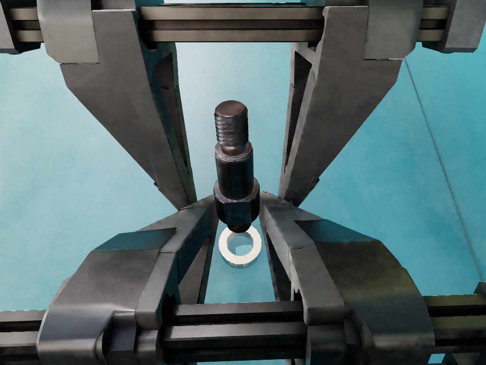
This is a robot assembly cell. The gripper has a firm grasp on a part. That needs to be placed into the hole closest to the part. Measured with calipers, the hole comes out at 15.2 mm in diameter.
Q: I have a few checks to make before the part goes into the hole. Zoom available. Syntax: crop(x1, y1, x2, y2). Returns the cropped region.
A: crop(180, 170, 320, 310)
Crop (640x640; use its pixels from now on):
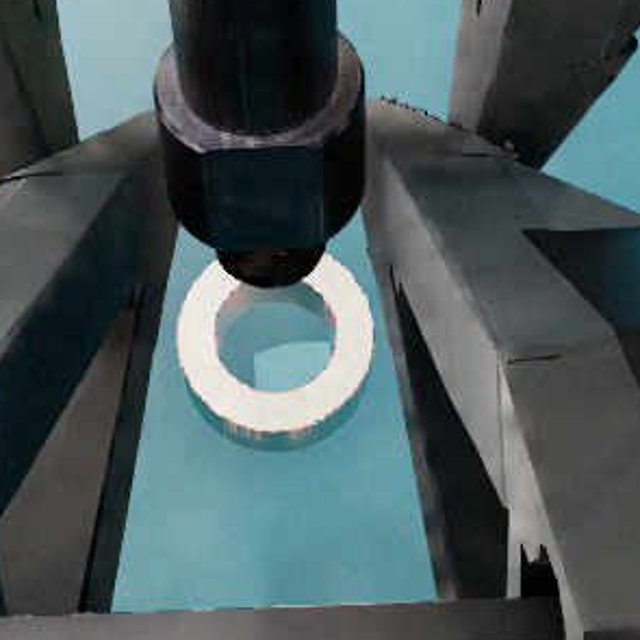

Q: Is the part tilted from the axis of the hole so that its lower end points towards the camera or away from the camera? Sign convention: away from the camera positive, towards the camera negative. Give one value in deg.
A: -15.7

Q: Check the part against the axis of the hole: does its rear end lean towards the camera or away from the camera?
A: Away

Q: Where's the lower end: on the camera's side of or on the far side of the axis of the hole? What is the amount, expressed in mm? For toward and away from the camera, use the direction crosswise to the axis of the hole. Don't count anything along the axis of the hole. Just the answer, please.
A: 2.4 mm to the camera's side

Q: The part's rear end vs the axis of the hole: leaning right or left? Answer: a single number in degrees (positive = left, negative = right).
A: 0.8

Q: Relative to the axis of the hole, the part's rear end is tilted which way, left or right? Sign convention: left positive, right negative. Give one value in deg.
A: 0.8
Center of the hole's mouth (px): (275, 332)
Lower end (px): (269, 250)
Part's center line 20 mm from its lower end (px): (260, 124)
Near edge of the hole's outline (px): (278, 392)
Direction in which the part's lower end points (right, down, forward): [0.04, 0.70, 0.72]
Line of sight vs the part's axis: 37.2°
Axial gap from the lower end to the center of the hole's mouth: 34.3 mm
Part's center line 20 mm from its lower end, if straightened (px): (265, 172)
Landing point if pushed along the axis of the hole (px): (274, 351)
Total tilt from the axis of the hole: 15.7°
